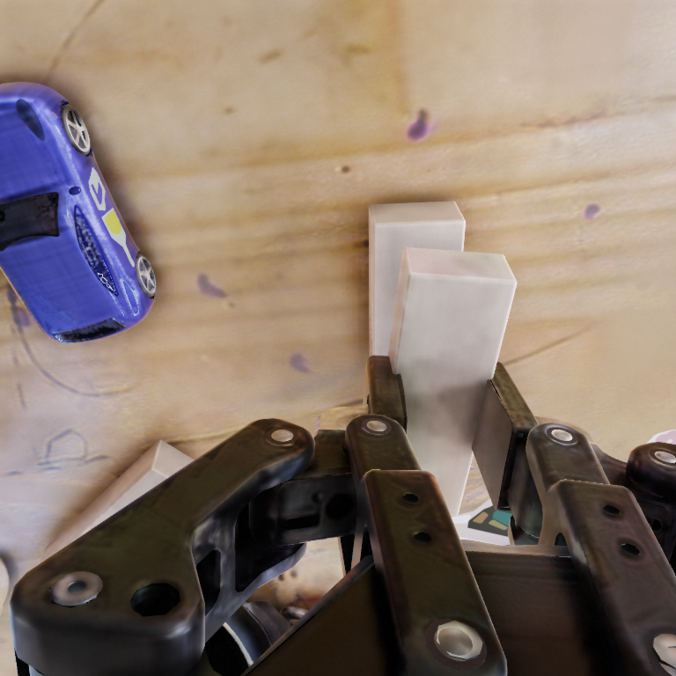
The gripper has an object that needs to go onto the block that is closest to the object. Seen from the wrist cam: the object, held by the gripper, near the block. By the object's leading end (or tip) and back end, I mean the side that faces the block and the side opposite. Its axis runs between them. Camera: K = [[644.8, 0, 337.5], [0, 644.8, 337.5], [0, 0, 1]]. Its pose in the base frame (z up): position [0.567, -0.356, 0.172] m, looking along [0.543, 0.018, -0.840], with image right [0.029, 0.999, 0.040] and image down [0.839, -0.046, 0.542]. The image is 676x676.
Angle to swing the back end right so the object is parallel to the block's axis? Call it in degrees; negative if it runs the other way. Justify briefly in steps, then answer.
Leading end at (429, 376)
10 mm back along its center line: (434, 399)
If it were straight, that would be at (436, 399)
The difference has a component of 1.8 px left
At about 3.92 px/mm, that's 1.8 / 3.92 = 0.5 mm
Its back end leans asin(0.5 / 10) = 3° that way, so its leading end points right
Answer: 3
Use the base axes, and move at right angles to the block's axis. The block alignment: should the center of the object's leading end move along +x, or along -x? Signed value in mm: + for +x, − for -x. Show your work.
Move right ≈ -1.7 mm, along [-0.25, 0.97, 0.00]
Move to the far side ≈ -0.3 mm, along [0.97, 0.25, 0.00]
x: -1.7 × -0.25 + -0.3 × 0.97 = 0.1 mm
Answer: 0.1
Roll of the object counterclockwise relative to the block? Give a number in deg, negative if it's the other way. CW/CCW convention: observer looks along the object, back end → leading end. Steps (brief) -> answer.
Across its leading end, its midline runs from (384, 373) to (474, 379)
Matched to the block, that would run from (384, 377) to (475, 375)
So it's rolled about 6° clockwise
Answer: -6
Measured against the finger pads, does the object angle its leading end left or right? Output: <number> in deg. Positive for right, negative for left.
0
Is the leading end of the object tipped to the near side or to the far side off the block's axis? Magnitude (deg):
1° to the far side
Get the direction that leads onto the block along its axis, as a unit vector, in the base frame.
[0.00, 0.00, -1.00]
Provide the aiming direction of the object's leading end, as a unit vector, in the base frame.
[0.01, 0.05, -1.00]
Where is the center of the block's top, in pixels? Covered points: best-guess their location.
(414, 342)
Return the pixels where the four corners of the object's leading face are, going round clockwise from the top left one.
(402, 245), (504, 253), (451, 479), (370, 474)
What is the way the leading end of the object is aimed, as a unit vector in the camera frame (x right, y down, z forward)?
[0.01, -0.54, 0.84]
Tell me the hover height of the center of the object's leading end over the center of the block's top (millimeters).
16.9
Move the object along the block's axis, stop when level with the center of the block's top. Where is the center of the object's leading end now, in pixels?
(420, 342)
